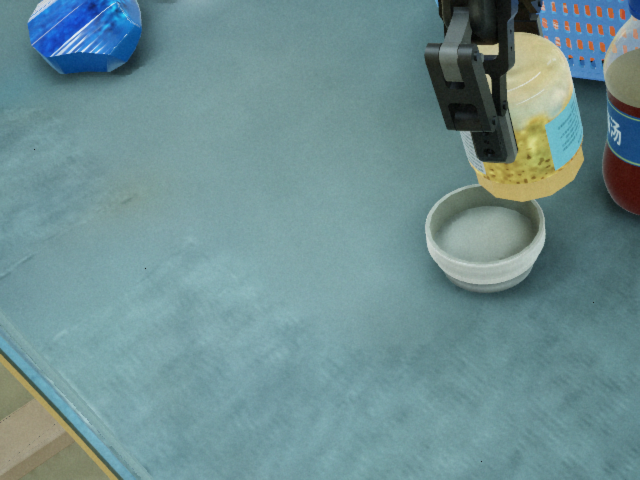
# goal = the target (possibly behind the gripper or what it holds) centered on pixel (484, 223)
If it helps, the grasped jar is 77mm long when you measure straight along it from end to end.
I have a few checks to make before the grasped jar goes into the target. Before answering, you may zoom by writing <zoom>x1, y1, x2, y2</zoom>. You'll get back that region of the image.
<zoom>300, 0, 640, 340</zoom>
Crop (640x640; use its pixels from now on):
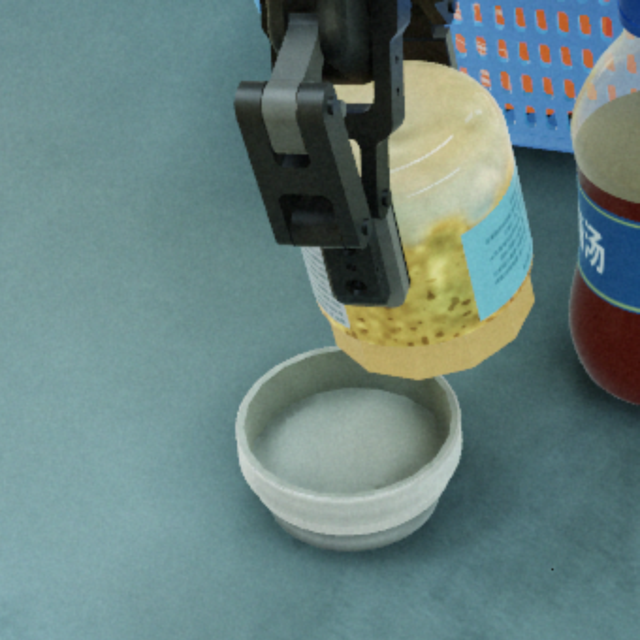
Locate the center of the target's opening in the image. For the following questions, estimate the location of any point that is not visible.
[347, 419]
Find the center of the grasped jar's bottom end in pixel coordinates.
[431, 304]
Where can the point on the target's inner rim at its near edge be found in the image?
[352, 493]
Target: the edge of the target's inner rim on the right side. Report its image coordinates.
[452, 412]
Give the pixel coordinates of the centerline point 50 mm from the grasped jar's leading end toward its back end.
[401, 185]
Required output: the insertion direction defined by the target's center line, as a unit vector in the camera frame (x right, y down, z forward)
[0.13, 0.71, 0.69]
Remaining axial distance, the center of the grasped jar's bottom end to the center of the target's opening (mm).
32 mm
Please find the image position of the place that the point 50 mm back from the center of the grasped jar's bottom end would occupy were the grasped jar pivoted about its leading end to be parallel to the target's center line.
[424, 178]
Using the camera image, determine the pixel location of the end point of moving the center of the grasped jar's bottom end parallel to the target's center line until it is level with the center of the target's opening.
[436, 381]
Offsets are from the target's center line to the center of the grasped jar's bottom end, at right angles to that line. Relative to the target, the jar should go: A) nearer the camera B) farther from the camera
A
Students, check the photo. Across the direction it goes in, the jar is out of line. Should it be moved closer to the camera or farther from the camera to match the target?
Closer
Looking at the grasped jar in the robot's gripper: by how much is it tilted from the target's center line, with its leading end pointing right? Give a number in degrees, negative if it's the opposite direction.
8
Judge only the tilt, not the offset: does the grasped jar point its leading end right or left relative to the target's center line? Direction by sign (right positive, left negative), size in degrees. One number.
8
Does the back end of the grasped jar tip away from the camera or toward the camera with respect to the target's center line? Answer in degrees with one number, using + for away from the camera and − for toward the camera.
-2
